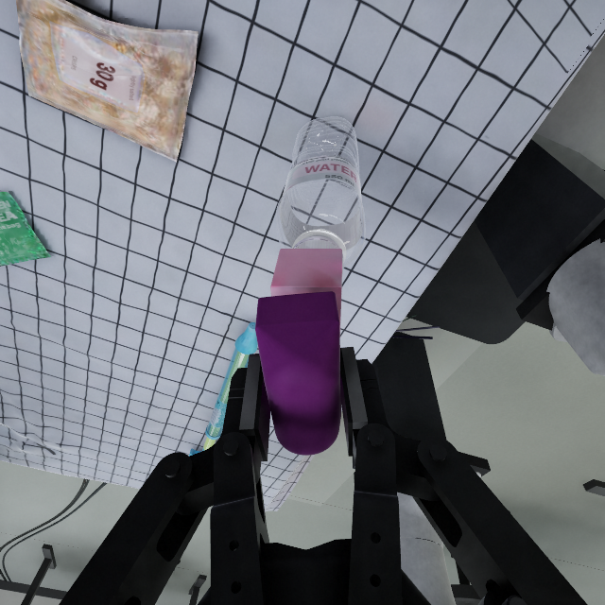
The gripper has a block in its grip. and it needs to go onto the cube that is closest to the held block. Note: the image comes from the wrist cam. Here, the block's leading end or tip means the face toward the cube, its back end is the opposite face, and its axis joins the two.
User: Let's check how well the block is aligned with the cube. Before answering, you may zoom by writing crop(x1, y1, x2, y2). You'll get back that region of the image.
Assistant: crop(200, 260, 450, 510)
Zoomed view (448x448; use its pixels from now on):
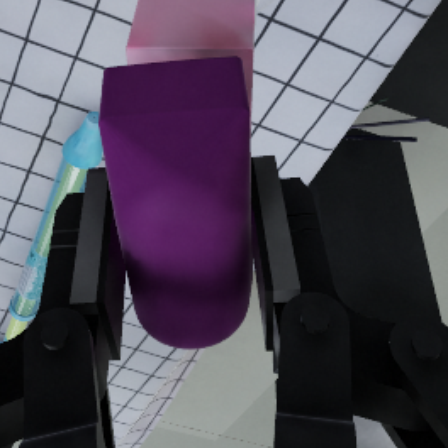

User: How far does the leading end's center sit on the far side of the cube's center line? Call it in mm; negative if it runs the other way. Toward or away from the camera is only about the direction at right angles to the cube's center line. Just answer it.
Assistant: 0.3

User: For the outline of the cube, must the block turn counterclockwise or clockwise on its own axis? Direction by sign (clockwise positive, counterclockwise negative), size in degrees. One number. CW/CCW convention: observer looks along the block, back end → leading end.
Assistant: 2

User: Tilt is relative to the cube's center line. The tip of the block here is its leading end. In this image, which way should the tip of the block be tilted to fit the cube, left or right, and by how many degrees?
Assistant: Right, 6 degrees

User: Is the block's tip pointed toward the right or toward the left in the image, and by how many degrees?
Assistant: Toward the left, 6°

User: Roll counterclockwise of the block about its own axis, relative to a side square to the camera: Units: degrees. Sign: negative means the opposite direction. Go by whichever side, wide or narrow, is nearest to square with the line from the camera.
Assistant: 3

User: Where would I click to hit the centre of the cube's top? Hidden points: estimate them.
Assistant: [190, 100]

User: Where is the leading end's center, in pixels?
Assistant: [182, 155]

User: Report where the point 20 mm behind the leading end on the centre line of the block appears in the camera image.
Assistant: [184, 219]

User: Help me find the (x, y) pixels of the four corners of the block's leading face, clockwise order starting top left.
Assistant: [101, 64], [242, 54], [246, 227], [135, 234]

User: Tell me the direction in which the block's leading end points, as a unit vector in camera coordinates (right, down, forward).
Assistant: [-0.02, -0.65, 0.76]

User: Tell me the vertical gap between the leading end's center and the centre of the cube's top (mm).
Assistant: 20.6

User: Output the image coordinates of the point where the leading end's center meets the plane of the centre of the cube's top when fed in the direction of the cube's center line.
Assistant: [188, 100]

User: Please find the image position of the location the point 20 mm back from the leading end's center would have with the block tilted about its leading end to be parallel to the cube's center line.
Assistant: [175, 219]
